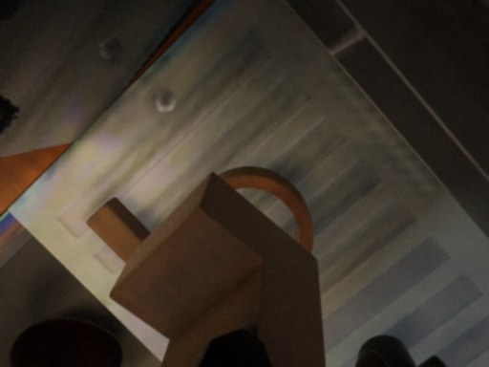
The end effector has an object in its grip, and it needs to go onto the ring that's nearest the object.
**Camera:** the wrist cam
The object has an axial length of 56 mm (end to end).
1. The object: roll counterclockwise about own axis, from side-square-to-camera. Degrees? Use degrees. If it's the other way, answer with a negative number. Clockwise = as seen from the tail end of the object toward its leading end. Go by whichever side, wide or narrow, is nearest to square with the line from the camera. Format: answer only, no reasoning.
-30

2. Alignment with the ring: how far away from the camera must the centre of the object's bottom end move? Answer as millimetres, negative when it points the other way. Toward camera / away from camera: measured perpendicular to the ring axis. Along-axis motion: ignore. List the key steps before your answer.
Leading end at (223, 255), ring at (247, 238)
Gap along the axis ≈ 38.4 mm
Pushed straight on, it lands at (235, 209)
Its miss has a component of 26.5 px closer to the camera
Scale that way ≈ 3.17 px/mm
Offset = 26.5 / 3.17 = 8.4 mm
Answer: 8.4

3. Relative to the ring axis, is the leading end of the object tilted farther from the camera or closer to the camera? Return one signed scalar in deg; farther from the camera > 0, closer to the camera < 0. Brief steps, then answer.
If it were straight, the object would be seen about 22° from end-on
It's seen about 37° from end-on
Its tail end leans 37 - 22 = 15° farther from the camera, so its leading end points closer to the camera
Answer: -15

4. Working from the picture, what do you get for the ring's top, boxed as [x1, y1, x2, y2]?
[182, 173, 313, 298]

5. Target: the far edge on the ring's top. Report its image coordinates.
(235, 298)

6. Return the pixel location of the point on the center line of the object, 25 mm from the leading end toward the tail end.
(202, 344)

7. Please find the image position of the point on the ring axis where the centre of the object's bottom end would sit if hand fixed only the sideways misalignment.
(240, 295)
